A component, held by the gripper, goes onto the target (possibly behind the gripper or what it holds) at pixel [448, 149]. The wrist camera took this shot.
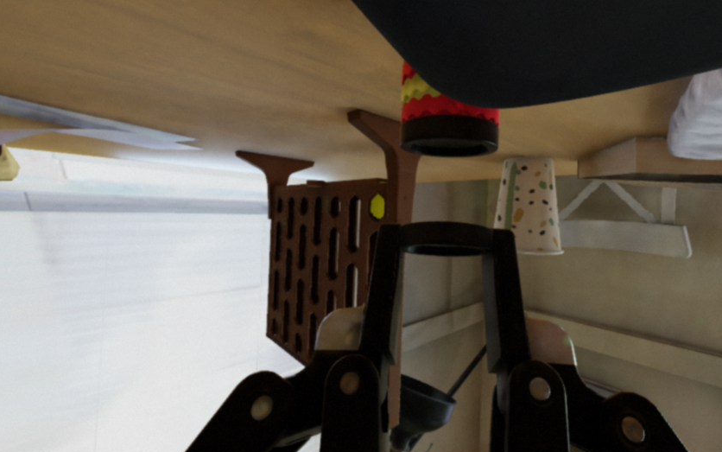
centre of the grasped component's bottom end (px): [444, 231]
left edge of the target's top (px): [399, 148]
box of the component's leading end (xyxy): [396, 220, 493, 239]
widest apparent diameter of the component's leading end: 97 px
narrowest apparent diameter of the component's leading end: 18 px
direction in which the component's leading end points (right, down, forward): [0.04, -0.97, 0.25]
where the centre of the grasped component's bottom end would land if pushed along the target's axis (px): [447, 148]
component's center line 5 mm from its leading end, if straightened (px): [444, 246]
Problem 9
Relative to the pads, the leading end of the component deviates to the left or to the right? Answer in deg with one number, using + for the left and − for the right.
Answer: 0
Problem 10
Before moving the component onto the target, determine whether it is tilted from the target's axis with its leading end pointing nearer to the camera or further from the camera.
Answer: further
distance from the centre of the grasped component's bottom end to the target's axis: 1.5 mm
